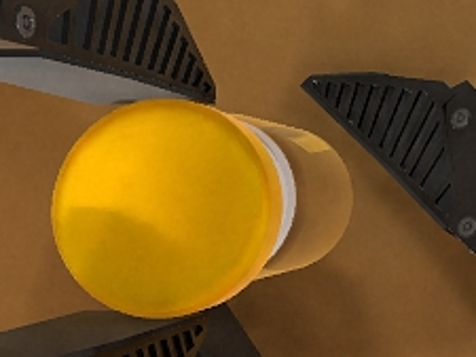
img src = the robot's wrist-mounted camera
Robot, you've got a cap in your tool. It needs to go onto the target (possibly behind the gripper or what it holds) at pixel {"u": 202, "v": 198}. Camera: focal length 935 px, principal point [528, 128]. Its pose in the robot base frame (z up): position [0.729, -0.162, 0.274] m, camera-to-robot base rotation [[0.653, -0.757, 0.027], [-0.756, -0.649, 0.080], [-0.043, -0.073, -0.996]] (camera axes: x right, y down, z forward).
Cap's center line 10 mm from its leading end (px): [161, 207]

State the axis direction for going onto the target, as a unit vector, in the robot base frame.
[0.00, 0.00, -1.00]
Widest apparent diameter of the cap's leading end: 212 px
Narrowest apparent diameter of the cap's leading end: 204 px

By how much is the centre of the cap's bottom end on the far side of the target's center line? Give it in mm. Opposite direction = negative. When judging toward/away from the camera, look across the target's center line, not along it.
0
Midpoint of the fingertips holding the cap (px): [153, 206]

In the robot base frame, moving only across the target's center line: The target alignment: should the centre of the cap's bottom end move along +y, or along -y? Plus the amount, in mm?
+y, 1 mm
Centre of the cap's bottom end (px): [180, 207]

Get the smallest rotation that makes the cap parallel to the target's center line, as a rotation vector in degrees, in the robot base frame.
[-1, -2, 0]
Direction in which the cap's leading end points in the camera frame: [0.01, 0.09, 1.00]

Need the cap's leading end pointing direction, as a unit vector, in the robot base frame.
[-0.04, 0.02, -1.00]
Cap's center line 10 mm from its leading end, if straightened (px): [160, 207]
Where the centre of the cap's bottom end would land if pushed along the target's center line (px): [204, 206]

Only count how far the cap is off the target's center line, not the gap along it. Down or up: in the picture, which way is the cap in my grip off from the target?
down

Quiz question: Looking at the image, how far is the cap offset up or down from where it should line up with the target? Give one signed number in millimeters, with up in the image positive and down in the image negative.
-2 mm
